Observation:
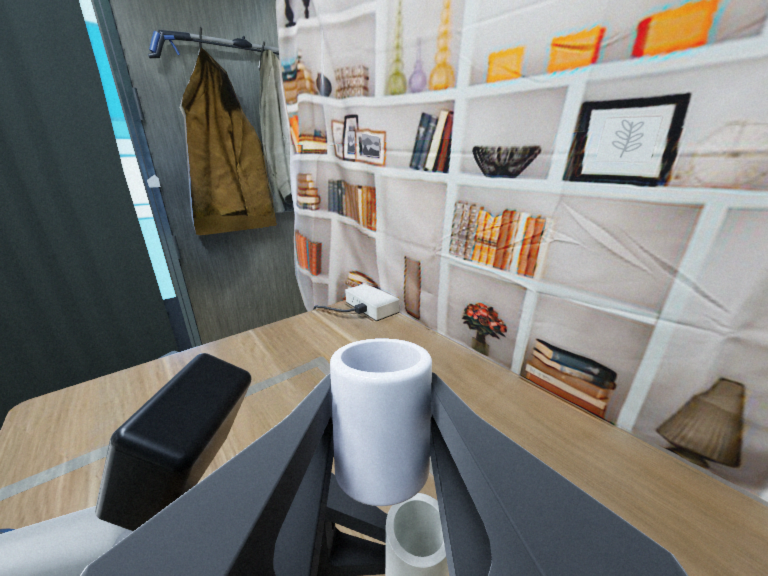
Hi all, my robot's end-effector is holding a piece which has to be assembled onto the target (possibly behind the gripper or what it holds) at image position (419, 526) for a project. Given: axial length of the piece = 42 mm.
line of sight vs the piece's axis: 49.4°
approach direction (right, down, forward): [0.00, 0.92, 0.38]
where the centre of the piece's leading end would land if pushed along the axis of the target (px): [382, 520]
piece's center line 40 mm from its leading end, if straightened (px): [381, 374]
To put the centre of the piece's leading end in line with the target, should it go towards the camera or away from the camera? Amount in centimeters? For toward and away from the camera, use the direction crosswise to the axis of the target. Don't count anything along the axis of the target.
towards, 0.10 cm
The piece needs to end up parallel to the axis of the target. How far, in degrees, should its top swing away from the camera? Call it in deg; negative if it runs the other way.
-12.0
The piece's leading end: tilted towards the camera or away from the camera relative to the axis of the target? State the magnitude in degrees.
towards, 12.0°
